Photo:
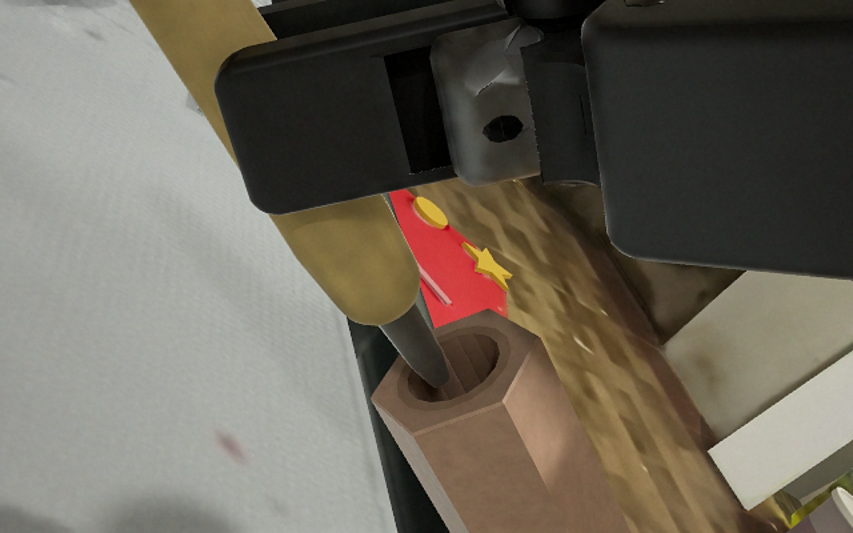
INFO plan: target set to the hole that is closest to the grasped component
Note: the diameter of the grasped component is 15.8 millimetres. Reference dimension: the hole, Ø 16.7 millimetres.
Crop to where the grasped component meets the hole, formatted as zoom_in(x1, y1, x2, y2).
zoom_in(290, 180, 600, 490)
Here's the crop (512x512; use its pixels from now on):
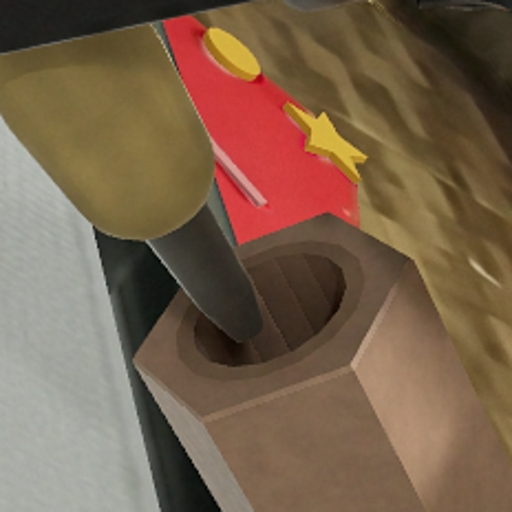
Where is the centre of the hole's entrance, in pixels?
(268, 308)
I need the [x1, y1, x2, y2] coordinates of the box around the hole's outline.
[193, 254, 346, 365]
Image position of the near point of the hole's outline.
(292, 351)
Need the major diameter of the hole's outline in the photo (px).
163 px
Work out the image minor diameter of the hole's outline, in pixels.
92 px
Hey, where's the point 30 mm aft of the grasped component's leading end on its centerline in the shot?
(97, 102)
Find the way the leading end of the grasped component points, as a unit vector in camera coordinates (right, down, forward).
[0.47, 0.75, 0.47]
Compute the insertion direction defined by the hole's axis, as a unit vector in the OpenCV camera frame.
[0.40, 0.78, 0.48]
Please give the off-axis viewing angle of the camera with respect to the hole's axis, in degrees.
55.6°
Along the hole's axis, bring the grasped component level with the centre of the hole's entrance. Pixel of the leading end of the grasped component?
(250, 333)
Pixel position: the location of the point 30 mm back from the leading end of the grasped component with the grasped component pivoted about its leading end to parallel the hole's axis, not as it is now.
(118, 91)
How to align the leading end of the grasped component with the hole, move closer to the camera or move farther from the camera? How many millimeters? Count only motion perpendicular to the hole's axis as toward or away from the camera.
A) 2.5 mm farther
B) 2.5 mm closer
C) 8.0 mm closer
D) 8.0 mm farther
A
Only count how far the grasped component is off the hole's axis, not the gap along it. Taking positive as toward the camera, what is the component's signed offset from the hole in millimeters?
+2.5 mm
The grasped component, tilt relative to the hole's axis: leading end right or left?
Right
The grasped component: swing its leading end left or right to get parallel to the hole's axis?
Left
